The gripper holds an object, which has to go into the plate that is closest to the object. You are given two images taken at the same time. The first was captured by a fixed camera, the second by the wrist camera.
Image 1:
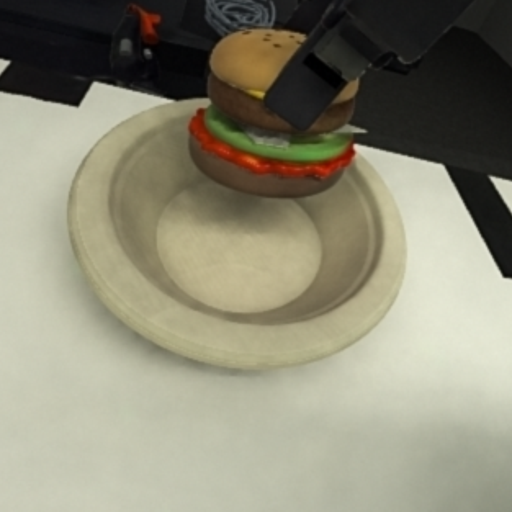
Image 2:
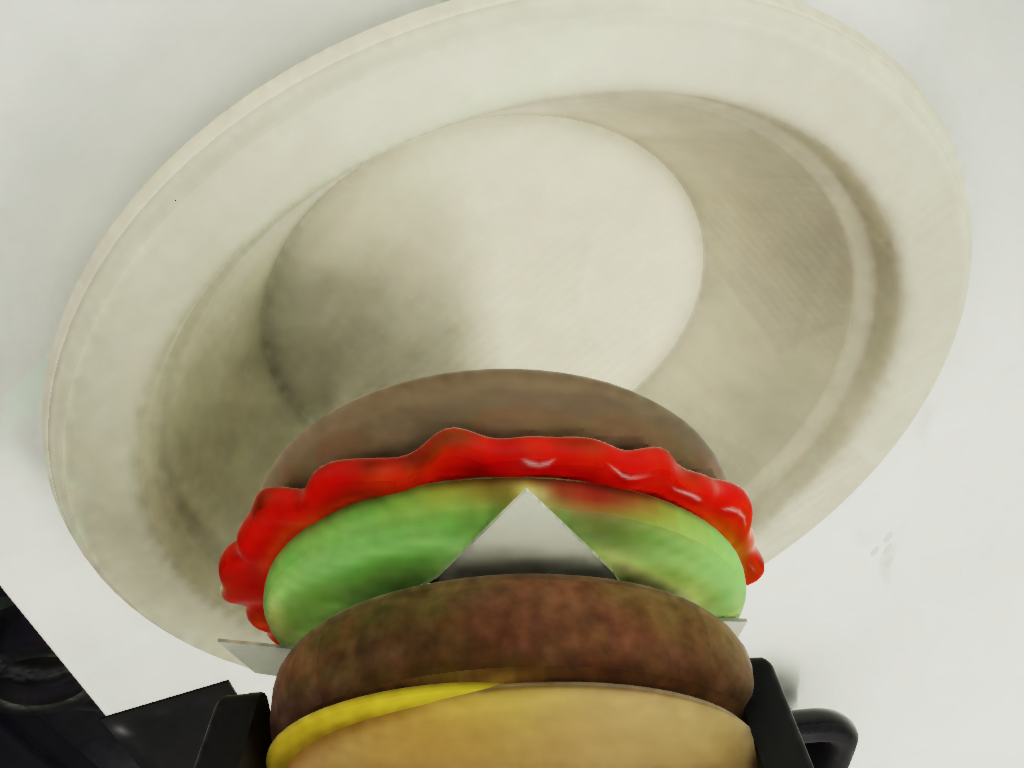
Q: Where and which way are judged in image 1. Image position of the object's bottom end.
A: (267, 163)
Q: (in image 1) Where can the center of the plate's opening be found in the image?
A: (259, 195)
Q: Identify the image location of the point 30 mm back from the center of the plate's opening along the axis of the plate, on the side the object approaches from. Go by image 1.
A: (276, 148)
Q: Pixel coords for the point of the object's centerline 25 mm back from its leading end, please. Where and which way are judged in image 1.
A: (274, 115)
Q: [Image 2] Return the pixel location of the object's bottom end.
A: (493, 493)
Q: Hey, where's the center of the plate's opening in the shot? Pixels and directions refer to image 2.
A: (555, 434)
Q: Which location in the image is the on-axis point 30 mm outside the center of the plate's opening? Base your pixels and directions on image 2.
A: (611, 576)
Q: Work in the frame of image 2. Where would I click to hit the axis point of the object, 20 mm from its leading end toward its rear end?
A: (496, 607)
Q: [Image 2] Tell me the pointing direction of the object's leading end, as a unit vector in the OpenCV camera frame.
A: [-0.04, -0.80, 0.60]
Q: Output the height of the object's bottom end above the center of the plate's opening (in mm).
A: 10
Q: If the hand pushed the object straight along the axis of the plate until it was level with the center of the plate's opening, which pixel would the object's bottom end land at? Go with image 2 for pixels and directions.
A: (479, 450)
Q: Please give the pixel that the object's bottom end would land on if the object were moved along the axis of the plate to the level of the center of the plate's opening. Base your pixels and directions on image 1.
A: (262, 177)
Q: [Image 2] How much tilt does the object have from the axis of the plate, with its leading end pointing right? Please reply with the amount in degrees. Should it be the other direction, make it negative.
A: +14
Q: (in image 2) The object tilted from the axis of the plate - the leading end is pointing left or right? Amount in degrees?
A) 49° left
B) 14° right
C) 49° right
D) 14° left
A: B
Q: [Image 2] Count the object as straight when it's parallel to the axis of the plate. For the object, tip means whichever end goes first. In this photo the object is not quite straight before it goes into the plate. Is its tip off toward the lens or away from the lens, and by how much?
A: Toward the lens, 4°
